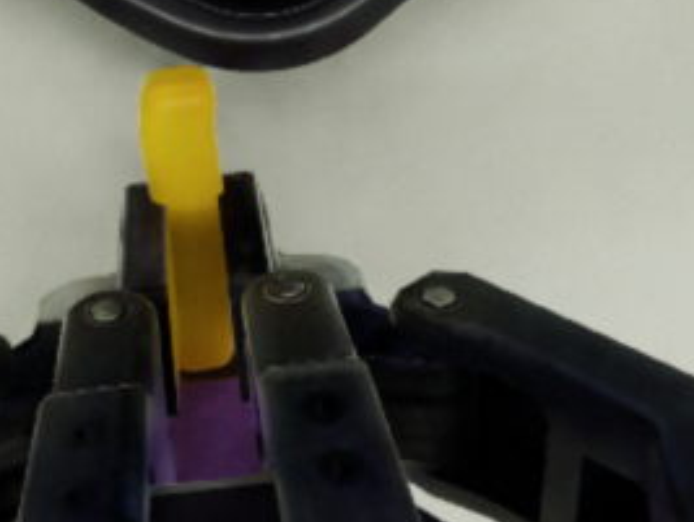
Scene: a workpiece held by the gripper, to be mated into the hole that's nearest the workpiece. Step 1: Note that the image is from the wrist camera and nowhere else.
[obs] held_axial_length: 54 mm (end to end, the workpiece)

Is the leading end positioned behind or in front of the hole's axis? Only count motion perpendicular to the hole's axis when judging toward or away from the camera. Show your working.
Leading end at (202, 358), hole at (211, 355)
Gap along the axis ≈ 2.8 mm
Pushed straight in, it lands at (203, 370)
Its miss has a component of 14.6 px toward the viewer
Scale that way ≈ 3.34 px/mm
Offset = 14.6 / 3.34 = 4.4 mm
=> in front
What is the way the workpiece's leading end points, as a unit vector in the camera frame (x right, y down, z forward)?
[0.07, 0.91, 0.42]
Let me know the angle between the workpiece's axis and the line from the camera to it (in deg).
54
